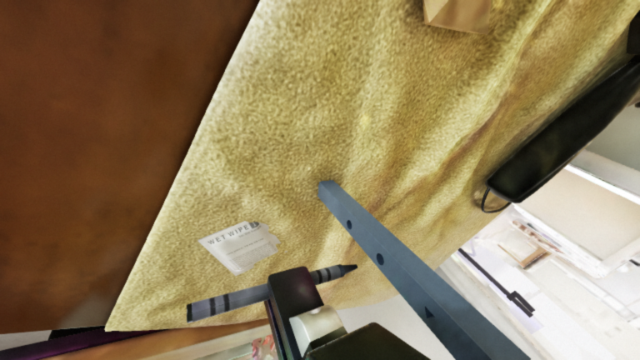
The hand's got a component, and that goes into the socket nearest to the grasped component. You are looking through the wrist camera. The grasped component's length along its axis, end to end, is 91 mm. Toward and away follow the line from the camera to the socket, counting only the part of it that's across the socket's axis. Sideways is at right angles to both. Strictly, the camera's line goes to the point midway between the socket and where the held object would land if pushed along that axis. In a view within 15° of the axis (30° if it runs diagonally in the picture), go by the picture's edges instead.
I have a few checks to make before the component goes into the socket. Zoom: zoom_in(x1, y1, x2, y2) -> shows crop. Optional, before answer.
zoom_in(290, 220, 400, 330)
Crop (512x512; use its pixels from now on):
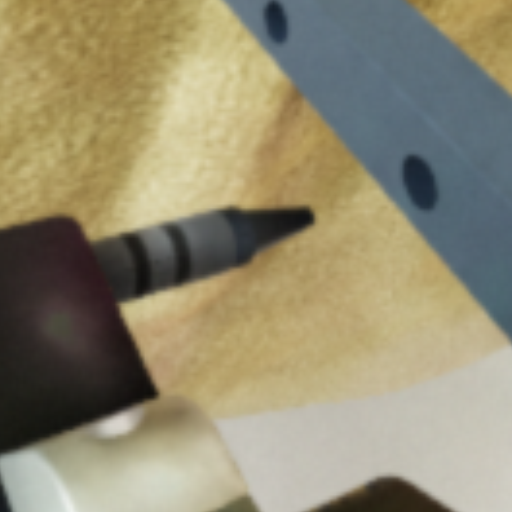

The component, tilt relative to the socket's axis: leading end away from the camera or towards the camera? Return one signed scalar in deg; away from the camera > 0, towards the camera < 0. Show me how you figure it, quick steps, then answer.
If it were straight, the component would be seen about 62° from end-on
It's seen about 54° from end-on
Its tail end leans 62 - 54 = 8° towards the camera, so its leading end points away from the camera
Answer: 8

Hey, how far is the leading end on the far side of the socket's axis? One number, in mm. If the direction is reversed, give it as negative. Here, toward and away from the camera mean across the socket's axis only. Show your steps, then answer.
Leading end at (311, 215), socket at (419, 182)
Gap along the axis ≈ 18.1 mm
Pushed straight in, it lands at (419, 183)
Its miss has a component of 0.3 px towards the camera
Scale that way ≈ 3.97 px/mm
Offset = 0.3 / 3.97 = 0.1 mm
Answer: -0.1
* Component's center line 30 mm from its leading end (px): (115, 270)
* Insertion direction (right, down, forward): [0.91, -0.10, 0.39]
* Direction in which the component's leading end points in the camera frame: [0.86, -0.03, 0.50]
